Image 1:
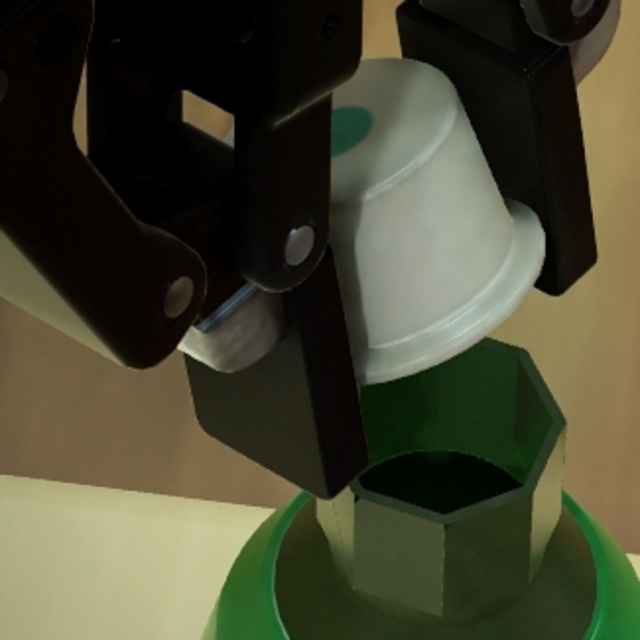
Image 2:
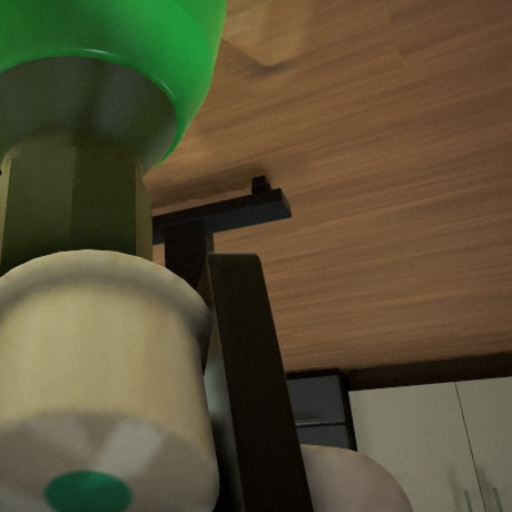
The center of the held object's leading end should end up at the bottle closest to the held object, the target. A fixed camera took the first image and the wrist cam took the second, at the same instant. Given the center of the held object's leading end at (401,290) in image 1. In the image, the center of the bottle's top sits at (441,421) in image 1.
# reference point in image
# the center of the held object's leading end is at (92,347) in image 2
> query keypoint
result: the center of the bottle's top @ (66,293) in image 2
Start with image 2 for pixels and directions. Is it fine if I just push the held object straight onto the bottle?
Not yet. Tilt the held object's tail end 27 degrees to the far side, pivoting on its leading end. Move the held object 4.3 mm left and 10.4 mm to the far side. Then slide it straight on.
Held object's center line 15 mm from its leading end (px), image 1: (357,191)
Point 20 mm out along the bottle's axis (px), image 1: (444,322)
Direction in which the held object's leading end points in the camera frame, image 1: [0.31, 0.76, 0.57]
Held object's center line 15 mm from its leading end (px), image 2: (89,434)
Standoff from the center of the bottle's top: 12.2 mm
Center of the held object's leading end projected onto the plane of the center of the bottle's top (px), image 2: (94,270)
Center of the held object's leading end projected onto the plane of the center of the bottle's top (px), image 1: (400,351)
